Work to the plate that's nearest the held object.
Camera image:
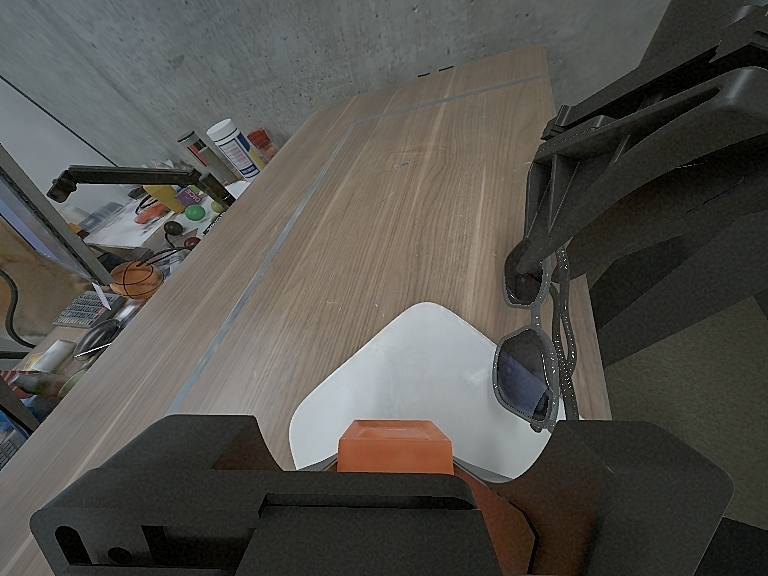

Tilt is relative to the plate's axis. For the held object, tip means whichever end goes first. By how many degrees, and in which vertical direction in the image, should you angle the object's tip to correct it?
12° down
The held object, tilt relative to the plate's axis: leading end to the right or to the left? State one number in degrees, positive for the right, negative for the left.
-16
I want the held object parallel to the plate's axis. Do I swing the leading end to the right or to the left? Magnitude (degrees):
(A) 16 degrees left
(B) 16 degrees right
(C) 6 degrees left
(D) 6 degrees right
B
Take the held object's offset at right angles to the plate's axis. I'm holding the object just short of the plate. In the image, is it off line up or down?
down
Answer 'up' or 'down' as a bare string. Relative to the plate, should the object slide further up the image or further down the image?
up
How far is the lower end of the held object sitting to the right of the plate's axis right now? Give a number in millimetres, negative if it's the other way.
-15
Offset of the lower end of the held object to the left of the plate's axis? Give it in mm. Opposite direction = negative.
15
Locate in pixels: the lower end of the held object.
(392, 466)
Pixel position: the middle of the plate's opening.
(423, 441)
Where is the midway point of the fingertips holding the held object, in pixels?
(391, 456)
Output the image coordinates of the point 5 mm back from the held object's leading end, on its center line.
(392, 469)
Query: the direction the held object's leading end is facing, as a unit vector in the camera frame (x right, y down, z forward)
[0.02, 0.37, 0.93]
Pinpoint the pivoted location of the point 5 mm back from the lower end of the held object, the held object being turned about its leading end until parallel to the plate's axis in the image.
(390, 467)
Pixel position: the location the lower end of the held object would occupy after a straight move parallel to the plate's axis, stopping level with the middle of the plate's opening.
(407, 460)
